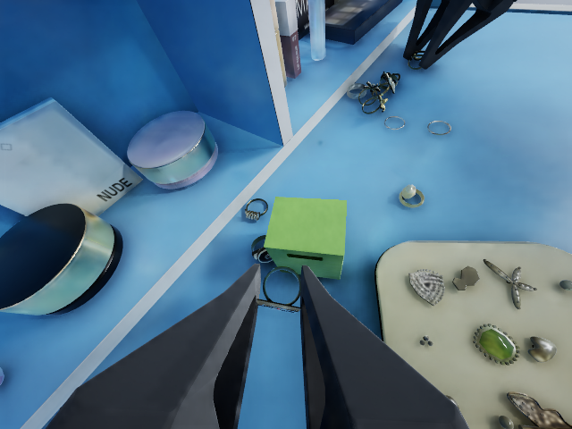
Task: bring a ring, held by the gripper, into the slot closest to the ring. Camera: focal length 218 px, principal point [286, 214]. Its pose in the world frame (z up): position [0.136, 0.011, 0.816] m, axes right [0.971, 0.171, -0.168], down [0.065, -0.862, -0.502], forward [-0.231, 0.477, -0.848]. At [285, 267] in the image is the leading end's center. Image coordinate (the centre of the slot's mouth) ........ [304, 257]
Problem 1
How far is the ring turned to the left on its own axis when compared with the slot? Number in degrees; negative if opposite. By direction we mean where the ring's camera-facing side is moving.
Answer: -14
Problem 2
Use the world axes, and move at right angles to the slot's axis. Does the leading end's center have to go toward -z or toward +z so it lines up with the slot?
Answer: -z
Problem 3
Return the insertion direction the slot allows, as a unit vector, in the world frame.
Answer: [0.00, 1.00, 0.00]
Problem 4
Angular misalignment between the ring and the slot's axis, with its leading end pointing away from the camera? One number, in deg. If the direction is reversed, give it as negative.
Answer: 0
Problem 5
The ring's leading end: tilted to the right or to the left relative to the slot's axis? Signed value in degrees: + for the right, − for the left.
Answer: 0
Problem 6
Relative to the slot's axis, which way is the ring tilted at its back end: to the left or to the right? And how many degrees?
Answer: 0 degrees
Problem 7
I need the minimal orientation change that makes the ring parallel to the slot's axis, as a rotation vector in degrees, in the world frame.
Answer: [0, 0, 0]
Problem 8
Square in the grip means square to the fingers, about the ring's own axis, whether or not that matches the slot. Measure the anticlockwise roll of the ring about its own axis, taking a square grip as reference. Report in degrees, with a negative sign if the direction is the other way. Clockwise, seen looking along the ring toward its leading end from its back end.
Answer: -3
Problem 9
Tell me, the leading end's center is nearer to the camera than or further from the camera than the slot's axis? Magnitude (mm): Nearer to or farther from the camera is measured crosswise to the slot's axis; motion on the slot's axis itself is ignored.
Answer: nearer, 6 mm
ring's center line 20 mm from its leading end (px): [278, 307]
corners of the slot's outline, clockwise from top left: [286, 253], [323, 257], [323, 260], [287, 256]
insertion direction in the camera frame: [0.17, -0.86, 0.48]
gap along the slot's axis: 9 mm
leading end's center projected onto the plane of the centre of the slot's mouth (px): [288, 250]
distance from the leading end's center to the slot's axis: 11 mm
